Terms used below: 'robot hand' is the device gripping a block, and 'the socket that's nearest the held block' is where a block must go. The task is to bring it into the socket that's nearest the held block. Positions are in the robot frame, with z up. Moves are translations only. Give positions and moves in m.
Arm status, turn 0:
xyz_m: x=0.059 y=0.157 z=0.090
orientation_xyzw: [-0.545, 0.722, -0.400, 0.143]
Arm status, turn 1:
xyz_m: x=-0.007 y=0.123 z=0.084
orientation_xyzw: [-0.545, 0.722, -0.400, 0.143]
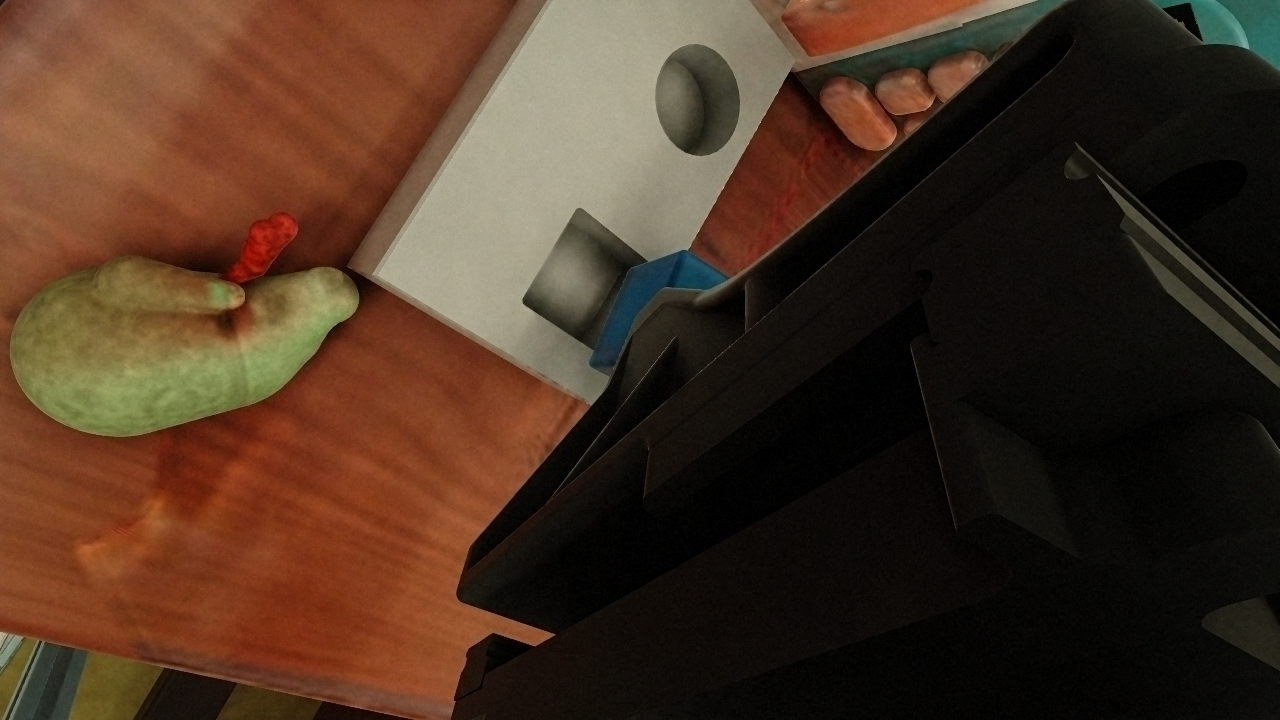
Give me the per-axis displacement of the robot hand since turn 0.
x=-0.066 y=-0.034 z=-0.006

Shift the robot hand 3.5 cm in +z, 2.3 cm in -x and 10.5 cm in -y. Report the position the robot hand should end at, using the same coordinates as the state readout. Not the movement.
x=-0.030 y=0.018 z=0.119
